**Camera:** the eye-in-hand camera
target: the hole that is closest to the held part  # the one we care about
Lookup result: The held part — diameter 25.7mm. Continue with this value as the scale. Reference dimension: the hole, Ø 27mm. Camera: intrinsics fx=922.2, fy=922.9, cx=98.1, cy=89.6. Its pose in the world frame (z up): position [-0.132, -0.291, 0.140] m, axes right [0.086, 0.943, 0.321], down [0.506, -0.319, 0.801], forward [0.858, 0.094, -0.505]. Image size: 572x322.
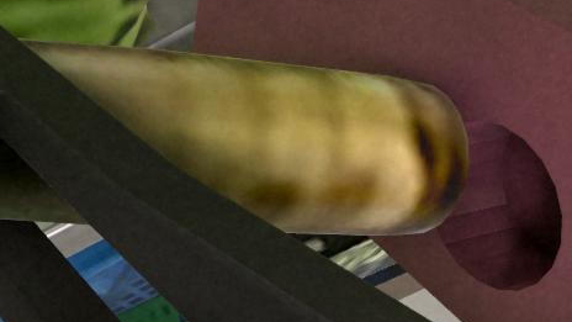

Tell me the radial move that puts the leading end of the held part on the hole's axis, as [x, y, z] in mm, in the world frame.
[-2.6, 1.0, 11.6]

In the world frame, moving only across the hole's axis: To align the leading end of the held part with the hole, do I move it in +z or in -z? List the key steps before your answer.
Move down in the image ≈ 9.7 mm, along [0.35, -0.13, 0.93]
Move away from the camera ≈ -6.9 mm, along [0.87, -0.32, -0.38]
z: 9.7 × 0.93 + -6.9 × -0.38 = 11.6 mm
Answer: +z

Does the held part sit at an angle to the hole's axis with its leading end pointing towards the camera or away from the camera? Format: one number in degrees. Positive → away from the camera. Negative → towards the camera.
4

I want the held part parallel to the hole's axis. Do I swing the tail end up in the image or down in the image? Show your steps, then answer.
Leading end at [420, 158]
30 mm back along its center line: [268, 147]
If it were straight, that would be at [267, 188]
The difference has a component of 39.9 px up in the image
At about 6.58 px/mm, that's 39.9 / 6.58 = 6.1 mm
Its tail end leans asin(6.1 / 30) = 12° that way, so its leading end points down in the image
Answer: Down

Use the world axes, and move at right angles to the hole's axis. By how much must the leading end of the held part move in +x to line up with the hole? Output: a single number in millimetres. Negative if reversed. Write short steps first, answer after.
Move down in the image ≈ 9.7 mm, along [0.35, -0.13, 0.93]
Move away from the camera ≈ -6.9 mm, along [0.87, -0.32, -0.38]
x: 9.7 × 0.35 + -6.9 × 0.87 = -2.6 mm
Answer: -2.6

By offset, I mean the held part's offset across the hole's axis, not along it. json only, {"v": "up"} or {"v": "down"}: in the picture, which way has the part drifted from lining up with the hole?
{"v": "up"}

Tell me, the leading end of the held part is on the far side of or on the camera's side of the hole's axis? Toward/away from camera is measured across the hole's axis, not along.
Far side

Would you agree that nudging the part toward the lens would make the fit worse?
No

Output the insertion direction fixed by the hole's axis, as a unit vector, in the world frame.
[0.34, 0.94, 0.00]

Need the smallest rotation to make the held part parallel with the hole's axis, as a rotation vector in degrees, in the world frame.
[-9, 3, 8]

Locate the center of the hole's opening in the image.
[489, 205]

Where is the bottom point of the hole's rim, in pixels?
[513, 291]

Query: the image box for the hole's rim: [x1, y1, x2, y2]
[428, 121, 561, 290]

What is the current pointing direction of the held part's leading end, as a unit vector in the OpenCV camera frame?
[0.92, 0.09, 0.39]

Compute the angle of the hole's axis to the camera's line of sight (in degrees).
46

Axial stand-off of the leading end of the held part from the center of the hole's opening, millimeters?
4.8 mm

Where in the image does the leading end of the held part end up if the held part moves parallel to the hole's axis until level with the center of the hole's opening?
[442, 153]
